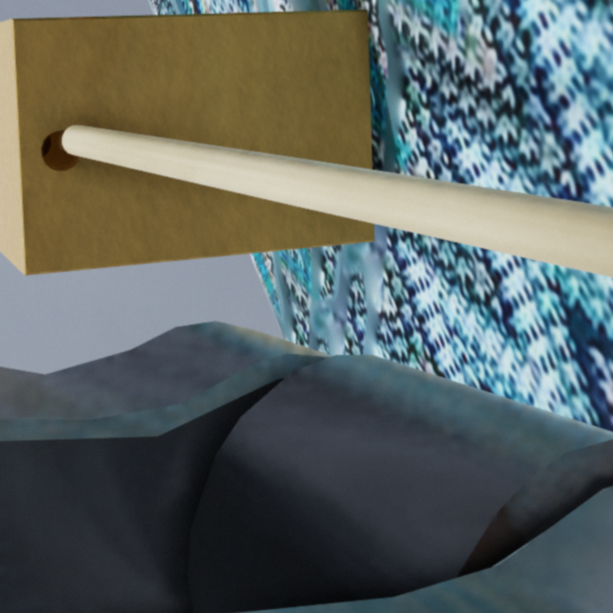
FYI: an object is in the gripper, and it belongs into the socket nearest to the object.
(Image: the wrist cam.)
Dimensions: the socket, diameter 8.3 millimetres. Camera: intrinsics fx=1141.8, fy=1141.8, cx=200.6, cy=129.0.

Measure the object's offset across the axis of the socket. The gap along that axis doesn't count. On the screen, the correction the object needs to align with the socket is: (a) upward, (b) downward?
(b) downward
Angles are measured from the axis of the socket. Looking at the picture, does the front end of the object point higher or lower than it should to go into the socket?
higher
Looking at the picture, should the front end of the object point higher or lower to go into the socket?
lower
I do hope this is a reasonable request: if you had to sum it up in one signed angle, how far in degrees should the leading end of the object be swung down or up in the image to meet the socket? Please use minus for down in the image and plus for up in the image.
-2°
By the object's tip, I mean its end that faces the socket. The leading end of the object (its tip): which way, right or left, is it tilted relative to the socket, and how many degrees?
Left, 11°
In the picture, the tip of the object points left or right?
left
